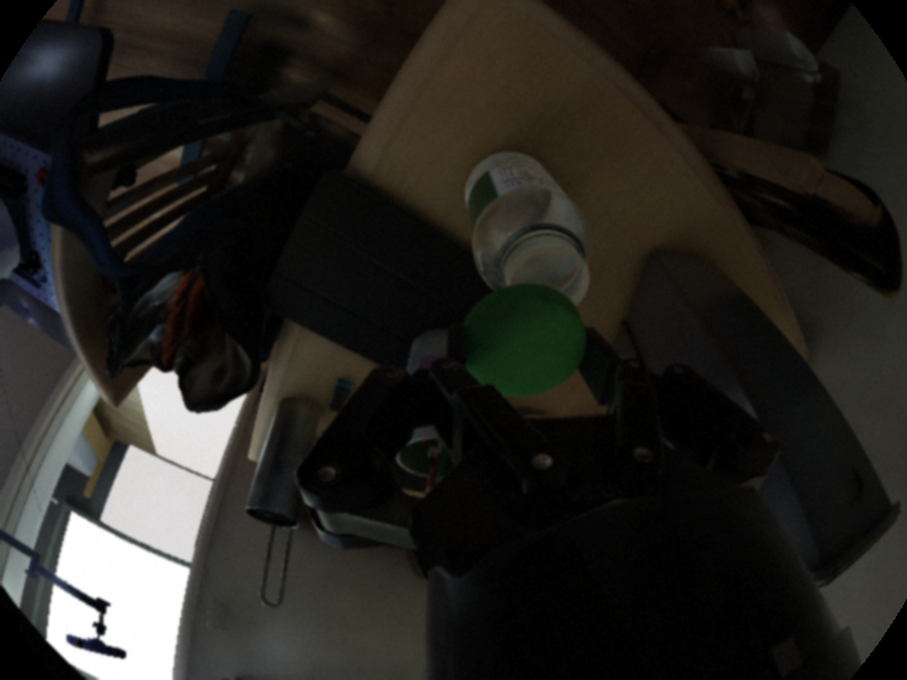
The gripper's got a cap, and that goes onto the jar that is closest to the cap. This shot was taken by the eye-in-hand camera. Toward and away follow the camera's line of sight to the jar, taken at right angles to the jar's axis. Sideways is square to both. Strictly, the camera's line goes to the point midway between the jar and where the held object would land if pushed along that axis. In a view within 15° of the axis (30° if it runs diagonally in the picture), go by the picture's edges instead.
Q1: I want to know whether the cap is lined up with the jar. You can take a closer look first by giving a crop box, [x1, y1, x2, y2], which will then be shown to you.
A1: [380, 160, 650, 430]
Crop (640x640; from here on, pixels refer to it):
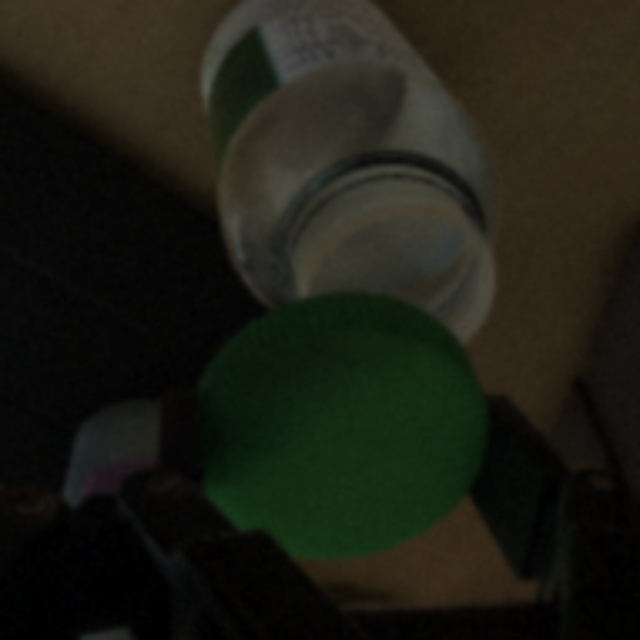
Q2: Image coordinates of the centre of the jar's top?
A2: x=401, y=299
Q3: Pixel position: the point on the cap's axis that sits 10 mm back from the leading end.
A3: x=345, y=452
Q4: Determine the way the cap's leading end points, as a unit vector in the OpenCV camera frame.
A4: [0.01, -0.61, 0.79]
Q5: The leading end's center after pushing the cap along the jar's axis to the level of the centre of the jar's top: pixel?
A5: x=312, y=317
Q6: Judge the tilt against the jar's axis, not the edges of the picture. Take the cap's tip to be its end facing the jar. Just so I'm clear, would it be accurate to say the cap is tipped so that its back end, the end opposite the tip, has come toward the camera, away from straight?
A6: Yes
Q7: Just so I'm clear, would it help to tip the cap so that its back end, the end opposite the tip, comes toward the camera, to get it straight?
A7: No
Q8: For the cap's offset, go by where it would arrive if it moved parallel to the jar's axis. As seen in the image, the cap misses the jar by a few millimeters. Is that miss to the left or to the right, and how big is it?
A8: To the left, 21.4 mm
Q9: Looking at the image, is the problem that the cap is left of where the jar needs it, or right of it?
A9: It's left of it.
